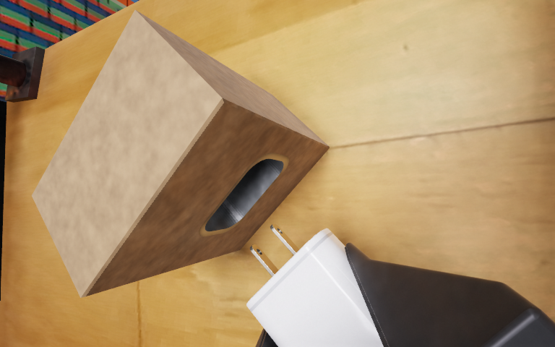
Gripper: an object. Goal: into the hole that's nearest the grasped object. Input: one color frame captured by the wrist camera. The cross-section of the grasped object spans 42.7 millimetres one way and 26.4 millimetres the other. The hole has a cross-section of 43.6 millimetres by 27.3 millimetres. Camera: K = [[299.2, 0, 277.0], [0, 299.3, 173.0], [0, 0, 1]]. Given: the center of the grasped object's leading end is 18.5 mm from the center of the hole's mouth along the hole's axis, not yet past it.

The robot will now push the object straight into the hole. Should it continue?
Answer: Not yet. Tilt the object's tail end 4° towards the camera, pivoting on its leading end. Twist it 7° counterclockwise, as seen from its tail end. Move the object 5.3 mm right. Then push it straight in.
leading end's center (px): (262, 235)
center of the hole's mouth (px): (245, 196)
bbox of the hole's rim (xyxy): [205, 159, 283, 231]
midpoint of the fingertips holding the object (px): (319, 291)
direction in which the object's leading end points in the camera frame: [-0.66, -0.69, 0.30]
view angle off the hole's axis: 68°
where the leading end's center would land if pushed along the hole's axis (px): (236, 204)
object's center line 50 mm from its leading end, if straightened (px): (348, 340)
